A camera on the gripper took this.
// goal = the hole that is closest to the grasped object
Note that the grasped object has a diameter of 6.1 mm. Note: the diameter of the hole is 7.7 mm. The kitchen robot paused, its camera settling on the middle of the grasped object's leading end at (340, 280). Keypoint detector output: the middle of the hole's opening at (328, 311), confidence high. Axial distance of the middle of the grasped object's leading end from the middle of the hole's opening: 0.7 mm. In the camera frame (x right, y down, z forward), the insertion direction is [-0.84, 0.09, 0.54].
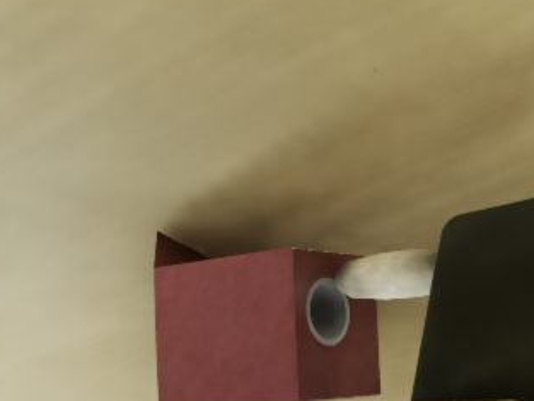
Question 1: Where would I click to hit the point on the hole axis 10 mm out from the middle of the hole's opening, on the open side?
(387, 306)
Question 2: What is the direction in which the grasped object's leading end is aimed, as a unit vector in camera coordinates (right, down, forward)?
[-0.78, 0.07, 0.62]
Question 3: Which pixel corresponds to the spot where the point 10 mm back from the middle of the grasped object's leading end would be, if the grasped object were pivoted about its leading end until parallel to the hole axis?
(399, 273)
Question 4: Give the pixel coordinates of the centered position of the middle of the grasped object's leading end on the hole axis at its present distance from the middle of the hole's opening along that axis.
(332, 311)
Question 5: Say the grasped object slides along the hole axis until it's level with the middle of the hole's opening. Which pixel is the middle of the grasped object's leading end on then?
(336, 280)
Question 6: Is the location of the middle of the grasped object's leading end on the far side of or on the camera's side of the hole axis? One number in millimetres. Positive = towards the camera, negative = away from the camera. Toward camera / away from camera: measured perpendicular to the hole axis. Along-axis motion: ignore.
-2.5
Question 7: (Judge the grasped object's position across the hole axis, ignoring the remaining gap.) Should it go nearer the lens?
Yes
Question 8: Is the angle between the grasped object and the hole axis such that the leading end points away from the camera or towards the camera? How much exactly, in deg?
away, 6 degrees
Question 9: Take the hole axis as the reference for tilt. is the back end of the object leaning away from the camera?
no
